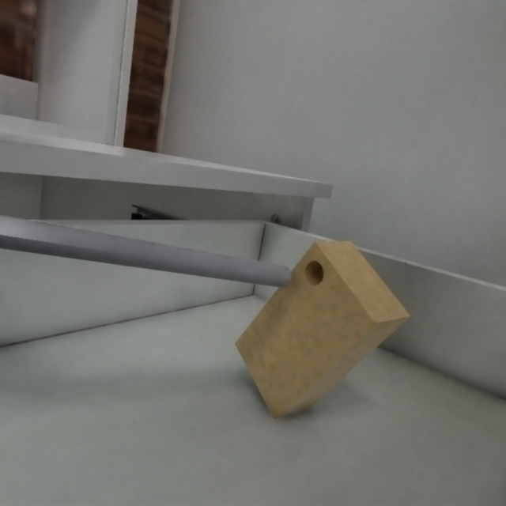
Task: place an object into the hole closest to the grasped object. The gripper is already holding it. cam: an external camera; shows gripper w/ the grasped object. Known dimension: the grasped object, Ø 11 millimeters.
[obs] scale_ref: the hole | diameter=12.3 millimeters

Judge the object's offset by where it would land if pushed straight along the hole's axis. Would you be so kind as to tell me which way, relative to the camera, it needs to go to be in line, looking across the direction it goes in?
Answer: Toward the camera

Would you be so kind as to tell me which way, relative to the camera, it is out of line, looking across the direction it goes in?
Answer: Away from the camera

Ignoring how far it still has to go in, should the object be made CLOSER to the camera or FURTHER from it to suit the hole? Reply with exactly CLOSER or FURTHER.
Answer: CLOSER

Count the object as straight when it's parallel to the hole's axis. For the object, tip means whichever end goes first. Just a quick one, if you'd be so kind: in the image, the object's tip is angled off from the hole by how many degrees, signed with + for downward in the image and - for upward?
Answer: +10°

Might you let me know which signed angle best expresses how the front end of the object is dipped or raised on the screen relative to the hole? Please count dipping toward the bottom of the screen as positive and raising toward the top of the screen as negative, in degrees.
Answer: +10°

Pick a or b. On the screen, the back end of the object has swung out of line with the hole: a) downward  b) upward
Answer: b

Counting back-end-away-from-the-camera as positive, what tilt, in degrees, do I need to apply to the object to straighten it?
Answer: -4 degrees

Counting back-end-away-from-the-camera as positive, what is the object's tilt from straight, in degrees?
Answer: 4 degrees

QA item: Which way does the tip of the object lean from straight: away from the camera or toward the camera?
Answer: The tip leans 4° toward the camera.

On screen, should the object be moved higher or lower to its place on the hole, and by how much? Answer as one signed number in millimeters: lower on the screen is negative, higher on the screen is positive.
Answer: +1.1 mm

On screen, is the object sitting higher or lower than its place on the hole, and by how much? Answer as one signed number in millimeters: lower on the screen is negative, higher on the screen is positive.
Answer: -1.1 mm
